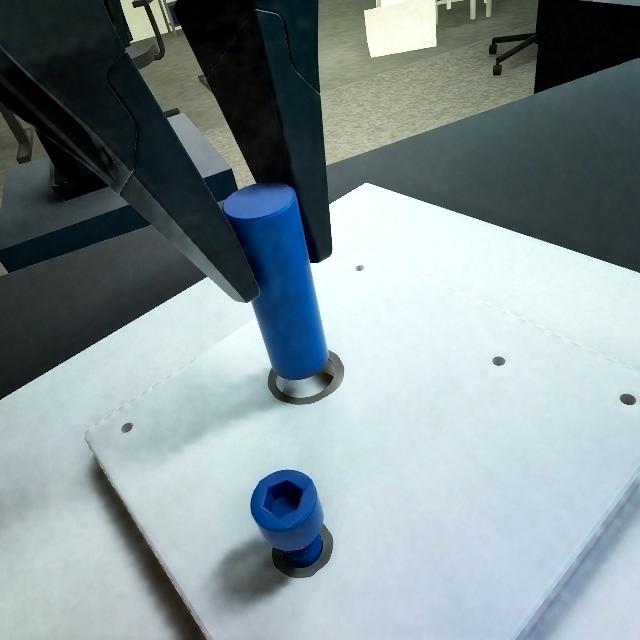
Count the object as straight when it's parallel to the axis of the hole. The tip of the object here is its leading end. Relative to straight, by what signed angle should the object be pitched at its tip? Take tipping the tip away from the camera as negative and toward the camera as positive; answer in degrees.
+1.7°

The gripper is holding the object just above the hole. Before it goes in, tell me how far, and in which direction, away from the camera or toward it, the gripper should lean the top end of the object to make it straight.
1.7 degrees, away from the camera
